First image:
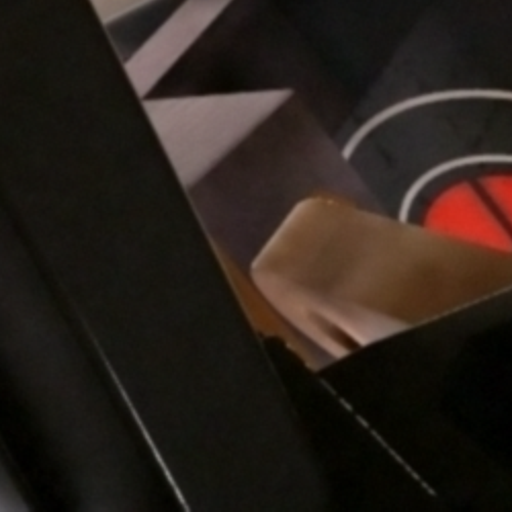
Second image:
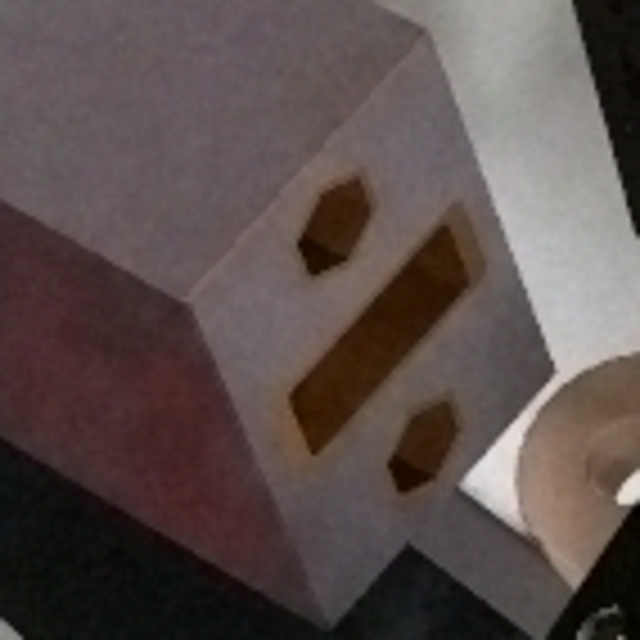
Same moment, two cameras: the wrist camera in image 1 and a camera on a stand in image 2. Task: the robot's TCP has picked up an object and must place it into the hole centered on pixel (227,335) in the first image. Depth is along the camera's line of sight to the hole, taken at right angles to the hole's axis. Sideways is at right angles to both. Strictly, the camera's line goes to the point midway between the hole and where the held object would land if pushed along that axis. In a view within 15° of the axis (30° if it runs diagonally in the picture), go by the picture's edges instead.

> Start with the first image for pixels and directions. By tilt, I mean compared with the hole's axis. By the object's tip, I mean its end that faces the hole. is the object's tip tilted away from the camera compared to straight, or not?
no
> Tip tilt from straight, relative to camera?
6° toward the camera.
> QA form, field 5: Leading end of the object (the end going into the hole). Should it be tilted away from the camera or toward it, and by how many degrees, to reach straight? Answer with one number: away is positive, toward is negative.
6°
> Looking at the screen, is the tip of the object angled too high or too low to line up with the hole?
Too high
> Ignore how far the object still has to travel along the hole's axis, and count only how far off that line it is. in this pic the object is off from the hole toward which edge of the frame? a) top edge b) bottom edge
a
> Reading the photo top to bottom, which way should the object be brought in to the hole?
Toward the bottom
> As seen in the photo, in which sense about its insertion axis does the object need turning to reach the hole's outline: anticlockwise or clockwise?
clockwise
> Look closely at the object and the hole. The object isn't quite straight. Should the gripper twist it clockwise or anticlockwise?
clockwise
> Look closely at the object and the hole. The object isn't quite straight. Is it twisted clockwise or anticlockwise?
anticlockwise
